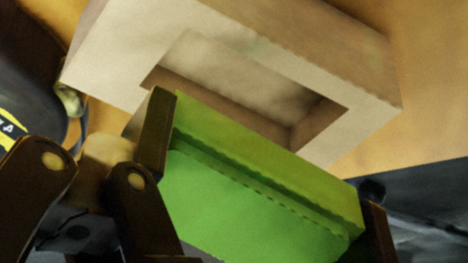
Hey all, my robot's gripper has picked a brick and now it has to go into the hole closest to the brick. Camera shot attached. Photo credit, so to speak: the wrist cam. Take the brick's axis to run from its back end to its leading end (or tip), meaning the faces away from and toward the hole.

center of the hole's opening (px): (243, 97)
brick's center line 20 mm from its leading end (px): (238, 217)
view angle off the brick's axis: 36°
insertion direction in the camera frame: [0.11, -0.72, 0.68]
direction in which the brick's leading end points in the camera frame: [0.11, -0.50, 0.86]
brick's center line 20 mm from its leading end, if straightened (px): (236, 230)
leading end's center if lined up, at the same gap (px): (240, 174)
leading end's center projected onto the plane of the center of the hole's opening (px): (242, 97)

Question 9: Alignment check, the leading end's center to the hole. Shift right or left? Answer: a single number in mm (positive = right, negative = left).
0.3

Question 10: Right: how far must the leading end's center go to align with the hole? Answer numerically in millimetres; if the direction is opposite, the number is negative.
0.3

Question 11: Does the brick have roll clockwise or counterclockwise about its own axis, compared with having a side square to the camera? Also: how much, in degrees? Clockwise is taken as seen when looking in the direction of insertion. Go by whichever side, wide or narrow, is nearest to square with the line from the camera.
clockwise, 32°

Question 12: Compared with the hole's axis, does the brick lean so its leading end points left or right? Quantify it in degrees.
left, 1°

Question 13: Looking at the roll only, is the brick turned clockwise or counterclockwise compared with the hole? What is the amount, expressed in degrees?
counterclockwise, 2°

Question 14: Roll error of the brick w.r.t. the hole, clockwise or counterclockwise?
counterclockwise

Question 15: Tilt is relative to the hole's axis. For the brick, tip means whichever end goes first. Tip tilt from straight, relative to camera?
16° away from the camera.
